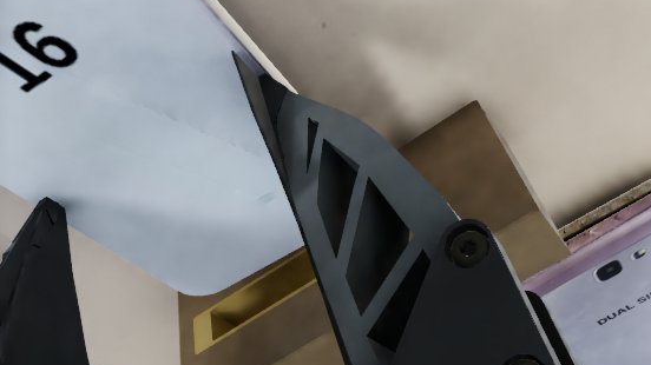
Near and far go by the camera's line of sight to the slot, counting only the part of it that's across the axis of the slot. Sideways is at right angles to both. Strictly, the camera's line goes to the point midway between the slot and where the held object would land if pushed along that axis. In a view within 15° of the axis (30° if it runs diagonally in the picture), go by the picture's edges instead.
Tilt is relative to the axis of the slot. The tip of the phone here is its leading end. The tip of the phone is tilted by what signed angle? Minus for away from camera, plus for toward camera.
-6.9°

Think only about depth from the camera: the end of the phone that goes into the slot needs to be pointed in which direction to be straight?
Toward the camera

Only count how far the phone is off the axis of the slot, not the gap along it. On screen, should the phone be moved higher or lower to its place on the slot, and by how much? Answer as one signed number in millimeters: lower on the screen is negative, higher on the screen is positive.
-5.2 mm

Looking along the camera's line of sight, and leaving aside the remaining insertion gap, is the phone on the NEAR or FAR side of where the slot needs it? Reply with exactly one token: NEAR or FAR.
NEAR
